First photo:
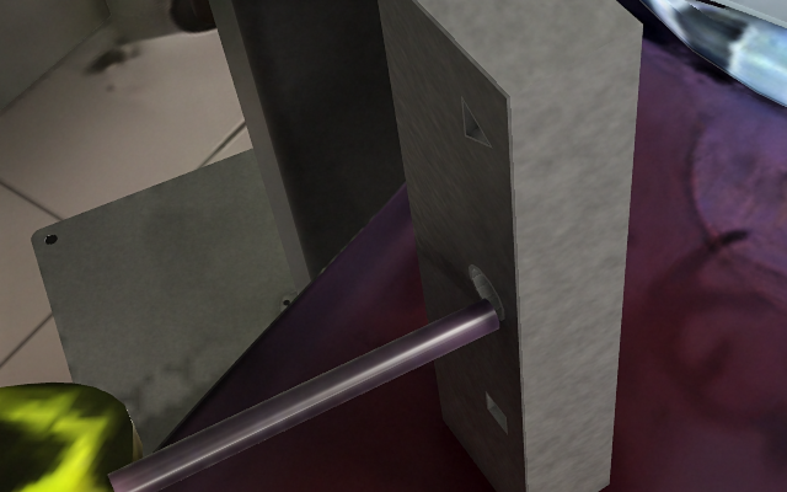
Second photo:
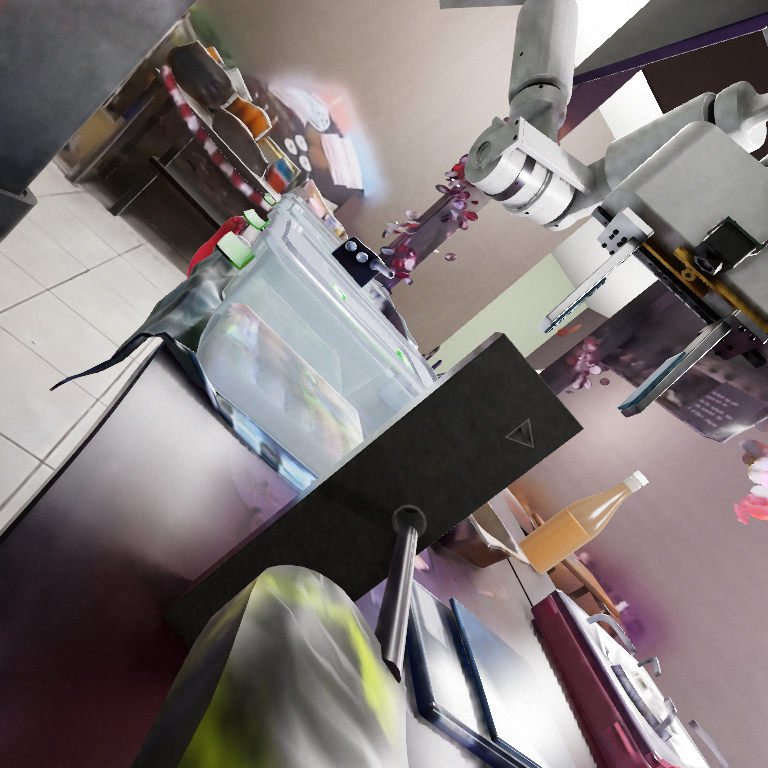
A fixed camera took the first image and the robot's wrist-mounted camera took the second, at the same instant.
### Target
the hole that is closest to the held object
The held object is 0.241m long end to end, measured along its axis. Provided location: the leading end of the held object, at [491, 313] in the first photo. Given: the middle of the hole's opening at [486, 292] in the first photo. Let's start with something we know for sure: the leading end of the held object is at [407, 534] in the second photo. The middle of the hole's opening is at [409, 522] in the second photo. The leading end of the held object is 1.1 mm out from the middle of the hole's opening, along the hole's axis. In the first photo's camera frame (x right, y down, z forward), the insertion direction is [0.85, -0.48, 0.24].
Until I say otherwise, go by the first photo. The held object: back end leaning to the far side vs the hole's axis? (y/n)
no

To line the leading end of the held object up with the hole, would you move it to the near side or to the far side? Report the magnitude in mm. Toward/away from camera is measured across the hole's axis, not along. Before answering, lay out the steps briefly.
The first photo: leading end at [491, 313], hole at [486, 292]
The second photo: leading end at [407, 534], hole at [409, 522]
Let g be the gap along the axis, d the offset away from the first photo's camera, and s the offset downward in the first photo
s ≈ 4.7 mm
In the first photo it looks 1.5 mm out along the axis: 0.96 g + 0.28 d = 1.5
In the second photo it looks 0.1 mm across the axis (right is positive): -0.95 d + 0.31 s = 0.1
Solving: g = 1.1 mm, d = 1.4 mm
Final answer: near side, 1.4 mm

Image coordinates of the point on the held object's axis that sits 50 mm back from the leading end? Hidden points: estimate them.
[297, 412]

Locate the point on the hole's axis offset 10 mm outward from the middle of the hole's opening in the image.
[450, 313]

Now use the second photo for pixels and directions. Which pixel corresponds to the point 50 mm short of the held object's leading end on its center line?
[400, 594]

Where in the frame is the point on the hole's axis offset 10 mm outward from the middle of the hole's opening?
[407, 532]

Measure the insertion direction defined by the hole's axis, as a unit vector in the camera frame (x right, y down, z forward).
[0.11, -0.13, 0.99]

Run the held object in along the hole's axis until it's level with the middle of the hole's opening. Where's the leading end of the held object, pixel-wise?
[407, 533]

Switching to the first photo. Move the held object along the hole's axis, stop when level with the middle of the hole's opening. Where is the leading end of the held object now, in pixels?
[495, 311]

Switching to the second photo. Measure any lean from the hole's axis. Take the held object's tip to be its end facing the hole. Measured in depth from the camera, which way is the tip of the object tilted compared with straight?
Away from the camera

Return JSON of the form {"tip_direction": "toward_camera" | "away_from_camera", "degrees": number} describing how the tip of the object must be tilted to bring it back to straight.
{"tip_direction": "toward_camera", "degrees": 4}

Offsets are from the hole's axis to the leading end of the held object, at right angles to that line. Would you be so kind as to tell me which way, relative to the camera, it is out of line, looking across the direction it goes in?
Away from the camera

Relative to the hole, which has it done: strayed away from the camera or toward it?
away
